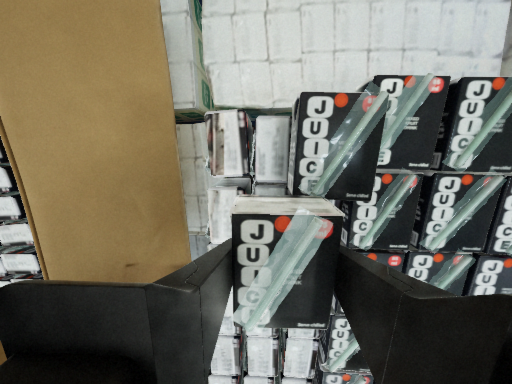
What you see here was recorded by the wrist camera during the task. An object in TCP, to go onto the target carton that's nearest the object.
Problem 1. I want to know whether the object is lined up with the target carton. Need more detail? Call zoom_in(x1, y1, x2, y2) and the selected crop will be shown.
zoom_in(170, 140, 360, 330)
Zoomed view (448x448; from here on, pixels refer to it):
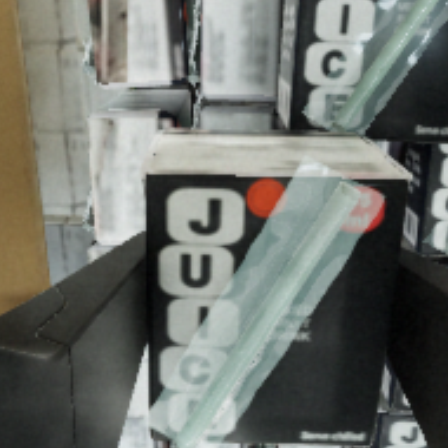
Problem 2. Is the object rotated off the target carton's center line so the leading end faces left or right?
left
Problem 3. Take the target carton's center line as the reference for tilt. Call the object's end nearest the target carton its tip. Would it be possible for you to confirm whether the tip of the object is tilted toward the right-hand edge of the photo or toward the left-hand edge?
It is tilted toward the left-hand edge.
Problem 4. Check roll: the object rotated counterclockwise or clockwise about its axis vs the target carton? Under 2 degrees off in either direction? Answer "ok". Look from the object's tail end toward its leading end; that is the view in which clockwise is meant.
ok
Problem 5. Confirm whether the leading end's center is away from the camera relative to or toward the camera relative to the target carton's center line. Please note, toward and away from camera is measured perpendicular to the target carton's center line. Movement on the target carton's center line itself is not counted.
away
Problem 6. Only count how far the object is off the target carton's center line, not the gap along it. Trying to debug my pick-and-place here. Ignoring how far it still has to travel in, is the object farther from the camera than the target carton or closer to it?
Farther
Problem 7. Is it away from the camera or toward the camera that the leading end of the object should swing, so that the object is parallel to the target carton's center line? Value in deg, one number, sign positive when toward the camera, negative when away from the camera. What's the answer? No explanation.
-2.0
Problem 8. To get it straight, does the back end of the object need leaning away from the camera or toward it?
Toward the camera
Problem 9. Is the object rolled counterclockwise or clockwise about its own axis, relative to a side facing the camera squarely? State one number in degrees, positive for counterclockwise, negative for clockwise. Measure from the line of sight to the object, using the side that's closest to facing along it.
-12.0
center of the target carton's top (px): [241, 178]
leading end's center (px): [253, 239]
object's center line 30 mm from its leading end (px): [267, 314]
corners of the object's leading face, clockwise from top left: [163, 125], [355, 129], [333, 339], [164, 335]
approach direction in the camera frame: [0.05, -0.22, 0.97]
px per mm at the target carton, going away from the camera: 2.7
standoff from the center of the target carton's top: 39.3 mm
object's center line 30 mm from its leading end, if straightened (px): [262, 310]
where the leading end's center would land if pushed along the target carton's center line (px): [247, 185]
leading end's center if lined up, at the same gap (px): [245, 229]
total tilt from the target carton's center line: 2.8 degrees
